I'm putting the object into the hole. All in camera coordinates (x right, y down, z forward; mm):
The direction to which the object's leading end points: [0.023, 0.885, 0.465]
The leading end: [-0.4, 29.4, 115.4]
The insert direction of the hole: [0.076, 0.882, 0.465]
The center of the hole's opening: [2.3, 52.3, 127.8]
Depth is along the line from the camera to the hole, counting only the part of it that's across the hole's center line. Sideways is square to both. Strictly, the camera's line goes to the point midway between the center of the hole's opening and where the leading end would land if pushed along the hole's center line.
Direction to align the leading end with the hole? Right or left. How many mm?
right, 0.7 mm
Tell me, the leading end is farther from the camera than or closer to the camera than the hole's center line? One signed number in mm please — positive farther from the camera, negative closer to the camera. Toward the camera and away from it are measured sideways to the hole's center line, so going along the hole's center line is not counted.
-0.3
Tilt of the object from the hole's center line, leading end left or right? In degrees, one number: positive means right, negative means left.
-3
